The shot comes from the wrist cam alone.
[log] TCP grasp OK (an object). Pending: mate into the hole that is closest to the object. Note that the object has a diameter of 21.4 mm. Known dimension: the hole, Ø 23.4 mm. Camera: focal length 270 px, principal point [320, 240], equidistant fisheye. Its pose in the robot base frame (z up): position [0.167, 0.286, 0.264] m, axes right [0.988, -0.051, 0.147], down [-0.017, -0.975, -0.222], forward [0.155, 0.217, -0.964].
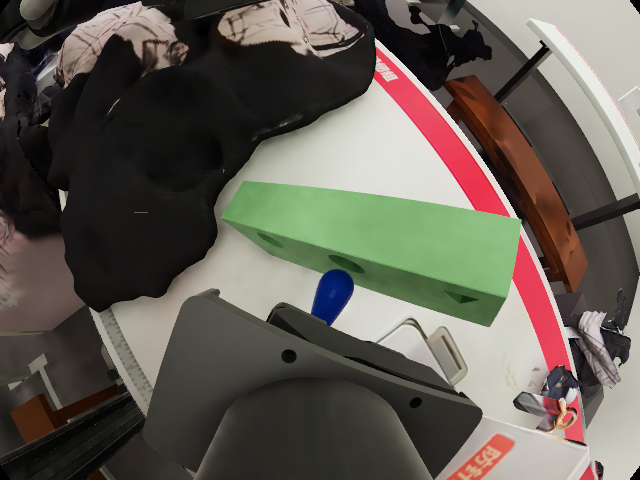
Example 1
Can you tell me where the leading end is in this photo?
[343, 270]
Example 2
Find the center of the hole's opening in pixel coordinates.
[346, 264]
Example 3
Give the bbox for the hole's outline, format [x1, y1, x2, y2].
[328, 254, 365, 273]
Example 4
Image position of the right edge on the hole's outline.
[364, 272]
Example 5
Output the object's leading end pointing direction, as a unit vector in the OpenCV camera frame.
[0.41, -0.91, 0.02]
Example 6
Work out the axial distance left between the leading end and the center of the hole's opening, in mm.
3.4 mm
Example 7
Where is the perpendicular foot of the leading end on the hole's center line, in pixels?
[344, 269]
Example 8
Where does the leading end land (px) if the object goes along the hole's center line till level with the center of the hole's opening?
[346, 265]
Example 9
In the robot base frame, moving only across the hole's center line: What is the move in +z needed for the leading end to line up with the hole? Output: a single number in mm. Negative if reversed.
+2.9
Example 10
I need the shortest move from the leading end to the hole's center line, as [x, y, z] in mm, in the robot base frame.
[-0.6, 0.3, 2.9]
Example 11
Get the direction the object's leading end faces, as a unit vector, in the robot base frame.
[0.43, 0.87, 0.25]
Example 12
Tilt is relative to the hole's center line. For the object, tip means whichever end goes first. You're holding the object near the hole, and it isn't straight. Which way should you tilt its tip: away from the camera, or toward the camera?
away
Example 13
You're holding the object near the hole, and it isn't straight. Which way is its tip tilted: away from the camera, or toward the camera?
toward
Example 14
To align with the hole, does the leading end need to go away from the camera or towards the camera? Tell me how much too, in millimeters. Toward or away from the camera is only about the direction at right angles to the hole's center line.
Unclear from this view: probably between 13.0 mm towards and 1.0 mm towards. I'd look again from closer, or from another side.
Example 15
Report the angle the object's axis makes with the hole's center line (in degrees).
15°
